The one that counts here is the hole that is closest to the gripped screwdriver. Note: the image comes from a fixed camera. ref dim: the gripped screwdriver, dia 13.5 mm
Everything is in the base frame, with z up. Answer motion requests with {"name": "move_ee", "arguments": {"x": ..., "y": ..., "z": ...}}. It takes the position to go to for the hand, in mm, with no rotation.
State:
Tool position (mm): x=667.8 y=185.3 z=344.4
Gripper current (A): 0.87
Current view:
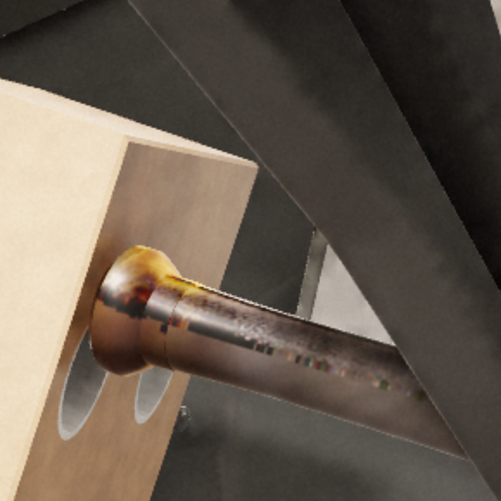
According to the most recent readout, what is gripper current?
0.87 A
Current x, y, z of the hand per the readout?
x=667.8 y=185.3 z=344.4
